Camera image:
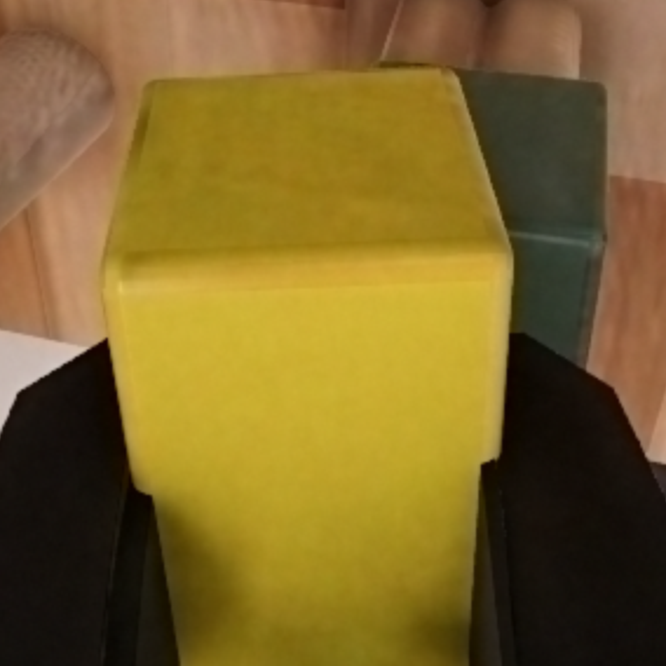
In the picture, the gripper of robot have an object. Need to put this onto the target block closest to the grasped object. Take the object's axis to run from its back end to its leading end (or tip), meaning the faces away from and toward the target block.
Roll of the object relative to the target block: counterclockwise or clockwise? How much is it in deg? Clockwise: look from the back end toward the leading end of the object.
counterclockwise, 1°
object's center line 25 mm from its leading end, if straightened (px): (243, 533)
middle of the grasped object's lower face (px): (309, 321)
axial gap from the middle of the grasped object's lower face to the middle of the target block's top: 7 mm
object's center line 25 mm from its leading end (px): (318, 523)
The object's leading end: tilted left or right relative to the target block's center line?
left
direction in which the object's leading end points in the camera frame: [0.00, -0.48, 0.88]
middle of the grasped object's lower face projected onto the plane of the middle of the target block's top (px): (324, 276)
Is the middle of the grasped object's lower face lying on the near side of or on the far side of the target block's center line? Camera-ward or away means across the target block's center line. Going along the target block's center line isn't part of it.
near side
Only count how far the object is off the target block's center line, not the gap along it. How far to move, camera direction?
1 mm away from the camera.
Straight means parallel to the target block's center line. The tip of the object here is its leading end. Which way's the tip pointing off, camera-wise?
Away from the camera.
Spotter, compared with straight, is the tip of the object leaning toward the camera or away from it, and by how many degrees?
Away from the camera, 7°
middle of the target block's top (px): (453, 319)
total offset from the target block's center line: 15 mm
